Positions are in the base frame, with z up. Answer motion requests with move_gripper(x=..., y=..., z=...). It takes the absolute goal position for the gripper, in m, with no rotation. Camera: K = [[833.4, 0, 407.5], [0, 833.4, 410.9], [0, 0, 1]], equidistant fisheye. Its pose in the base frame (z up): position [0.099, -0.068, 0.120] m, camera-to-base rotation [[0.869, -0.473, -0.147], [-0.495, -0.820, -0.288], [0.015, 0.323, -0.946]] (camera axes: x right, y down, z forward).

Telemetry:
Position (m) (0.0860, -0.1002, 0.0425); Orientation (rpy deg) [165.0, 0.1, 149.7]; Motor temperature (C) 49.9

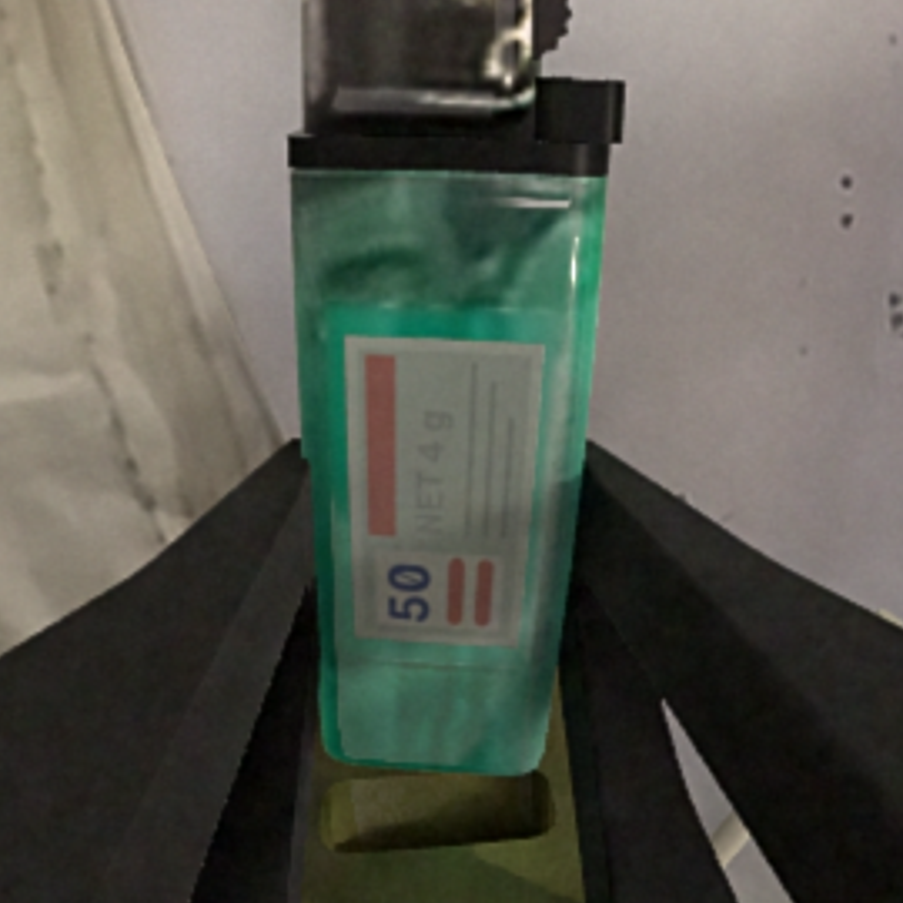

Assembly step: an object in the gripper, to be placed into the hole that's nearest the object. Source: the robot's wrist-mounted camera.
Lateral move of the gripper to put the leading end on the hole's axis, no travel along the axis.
move_gripper(x=0.0859, y=-0.1001, z=0.0491)

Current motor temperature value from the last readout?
49.9 C
